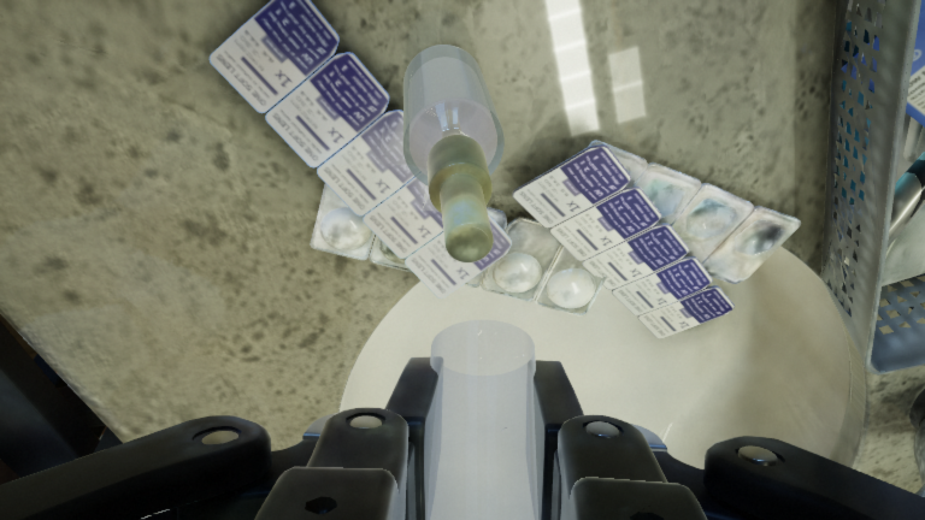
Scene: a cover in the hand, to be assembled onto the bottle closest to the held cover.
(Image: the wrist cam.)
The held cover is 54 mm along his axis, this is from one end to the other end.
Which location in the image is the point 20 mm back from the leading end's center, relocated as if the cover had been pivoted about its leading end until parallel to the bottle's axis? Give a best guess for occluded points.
x=493, y=424
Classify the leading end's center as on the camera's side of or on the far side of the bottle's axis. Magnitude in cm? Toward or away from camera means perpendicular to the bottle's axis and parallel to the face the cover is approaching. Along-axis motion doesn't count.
0.5 cm to the far side
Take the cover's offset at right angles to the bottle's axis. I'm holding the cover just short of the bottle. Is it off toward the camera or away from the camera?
It's off away from the camera.
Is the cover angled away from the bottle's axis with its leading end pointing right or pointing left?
right
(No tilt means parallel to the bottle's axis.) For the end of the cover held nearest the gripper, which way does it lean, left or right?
left
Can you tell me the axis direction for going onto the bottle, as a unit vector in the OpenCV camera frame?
[-0.07, -0.55, 0.83]
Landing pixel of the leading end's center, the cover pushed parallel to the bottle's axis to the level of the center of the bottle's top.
x=469, y=261
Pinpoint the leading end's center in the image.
x=482, y=349
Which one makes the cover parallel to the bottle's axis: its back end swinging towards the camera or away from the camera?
towards
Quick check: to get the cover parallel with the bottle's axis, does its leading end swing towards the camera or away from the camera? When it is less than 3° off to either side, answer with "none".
away
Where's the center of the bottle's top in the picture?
x=469, y=244
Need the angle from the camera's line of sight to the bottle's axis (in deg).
32
